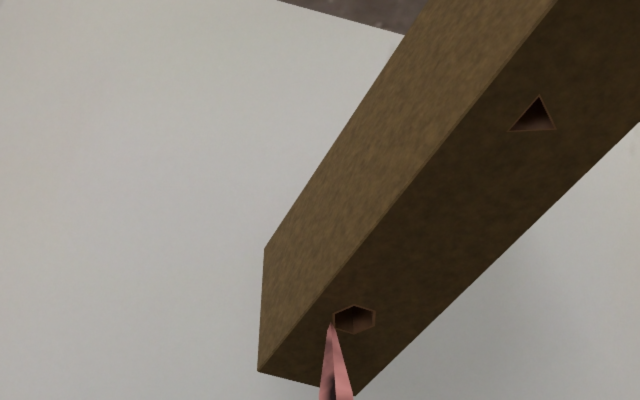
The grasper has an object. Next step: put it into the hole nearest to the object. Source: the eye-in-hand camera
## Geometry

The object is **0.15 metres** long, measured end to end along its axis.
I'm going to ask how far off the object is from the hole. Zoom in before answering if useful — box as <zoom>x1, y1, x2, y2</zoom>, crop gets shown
<zoom>260, 250, 410, 400</zoom>
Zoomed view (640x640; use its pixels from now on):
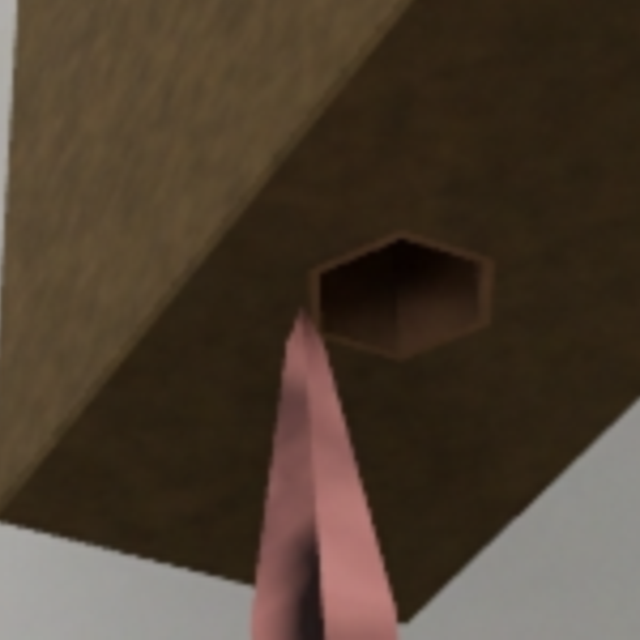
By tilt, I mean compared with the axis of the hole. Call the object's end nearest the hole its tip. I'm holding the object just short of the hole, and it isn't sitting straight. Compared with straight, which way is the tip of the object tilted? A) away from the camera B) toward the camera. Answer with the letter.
A
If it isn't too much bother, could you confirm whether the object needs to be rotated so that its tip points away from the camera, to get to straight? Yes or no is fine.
No
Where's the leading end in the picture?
(302, 305)
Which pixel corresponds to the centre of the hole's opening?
(401, 297)
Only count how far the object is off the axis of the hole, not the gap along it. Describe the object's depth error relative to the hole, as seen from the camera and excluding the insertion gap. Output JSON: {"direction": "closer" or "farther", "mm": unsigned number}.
{"direction": "closer", "mm": 2.3}
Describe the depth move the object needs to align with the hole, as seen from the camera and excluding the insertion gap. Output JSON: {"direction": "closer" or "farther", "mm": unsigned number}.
{"direction": "farther", "mm": 2.3}
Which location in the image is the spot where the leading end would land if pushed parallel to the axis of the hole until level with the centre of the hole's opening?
(301, 275)
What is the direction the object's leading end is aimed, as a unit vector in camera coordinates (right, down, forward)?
[-0.04, -0.58, 0.82]
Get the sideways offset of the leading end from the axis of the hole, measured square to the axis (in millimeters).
5.4 mm
